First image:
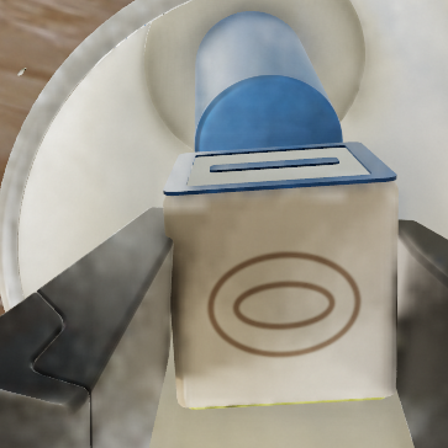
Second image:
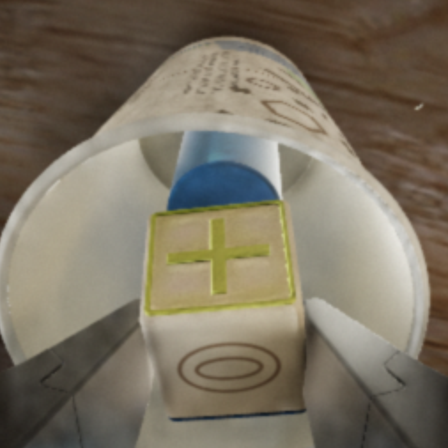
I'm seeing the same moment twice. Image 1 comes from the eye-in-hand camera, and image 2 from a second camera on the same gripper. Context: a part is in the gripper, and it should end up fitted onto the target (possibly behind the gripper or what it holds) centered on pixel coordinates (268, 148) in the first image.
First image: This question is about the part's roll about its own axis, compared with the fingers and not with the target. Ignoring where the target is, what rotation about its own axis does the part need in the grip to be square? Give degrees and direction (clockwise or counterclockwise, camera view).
6° clockwise

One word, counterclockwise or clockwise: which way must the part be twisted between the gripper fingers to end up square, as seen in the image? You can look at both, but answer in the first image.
clockwise

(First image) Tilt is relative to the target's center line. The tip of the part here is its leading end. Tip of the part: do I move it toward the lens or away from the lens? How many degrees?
Toward the lens, 10°

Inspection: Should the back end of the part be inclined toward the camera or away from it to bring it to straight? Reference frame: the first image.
The back end should be inclined 10° away from the camera.

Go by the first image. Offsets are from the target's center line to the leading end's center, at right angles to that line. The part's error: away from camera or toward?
Away from the camera.

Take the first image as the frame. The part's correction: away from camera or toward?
Toward the camera.

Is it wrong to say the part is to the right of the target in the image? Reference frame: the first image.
Yes

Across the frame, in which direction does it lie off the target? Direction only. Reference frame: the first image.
left

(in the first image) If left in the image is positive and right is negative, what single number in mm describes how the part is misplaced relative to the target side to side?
+3 mm
